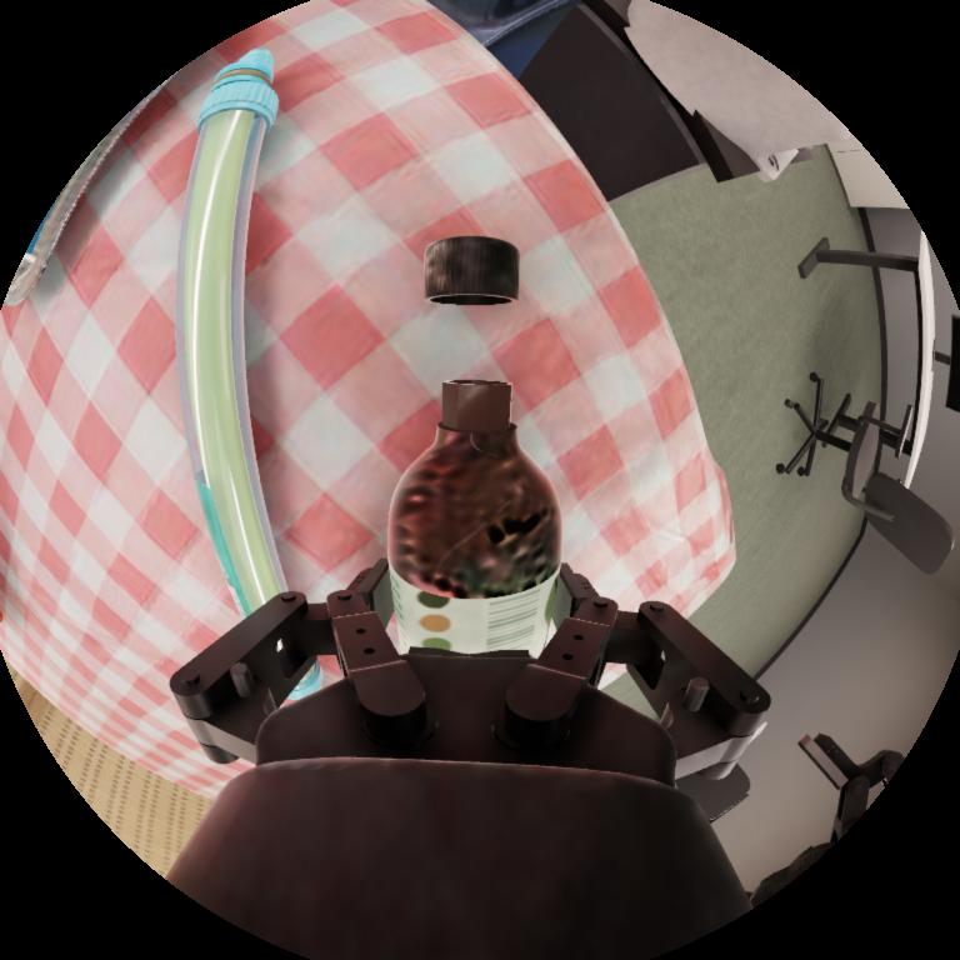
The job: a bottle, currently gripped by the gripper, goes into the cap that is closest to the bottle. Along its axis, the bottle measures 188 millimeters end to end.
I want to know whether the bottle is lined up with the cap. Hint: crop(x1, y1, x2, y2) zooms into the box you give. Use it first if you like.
crop(270, 260, 650, 640)
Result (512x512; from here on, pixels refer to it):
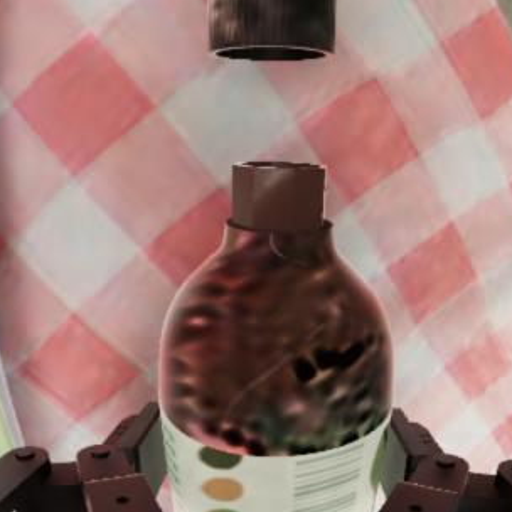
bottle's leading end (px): [280, 164]
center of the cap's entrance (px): [271, 54]
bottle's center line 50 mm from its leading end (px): [276, 352]
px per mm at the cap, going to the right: 4.5
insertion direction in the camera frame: [0.02, -0.93, -0.38]
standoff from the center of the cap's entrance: 0.0261 m
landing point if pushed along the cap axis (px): [282, 56]

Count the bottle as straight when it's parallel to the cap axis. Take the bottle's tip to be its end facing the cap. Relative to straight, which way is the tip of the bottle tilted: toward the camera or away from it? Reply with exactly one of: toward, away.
away

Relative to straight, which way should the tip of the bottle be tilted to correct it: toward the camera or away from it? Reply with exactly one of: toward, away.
toward

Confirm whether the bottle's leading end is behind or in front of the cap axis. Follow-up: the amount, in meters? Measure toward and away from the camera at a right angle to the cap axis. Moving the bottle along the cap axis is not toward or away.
Can't tell exactly from this view: somewhere between 0.0010 m in front and 0.0120 m behind. A closer look or another angle would help.
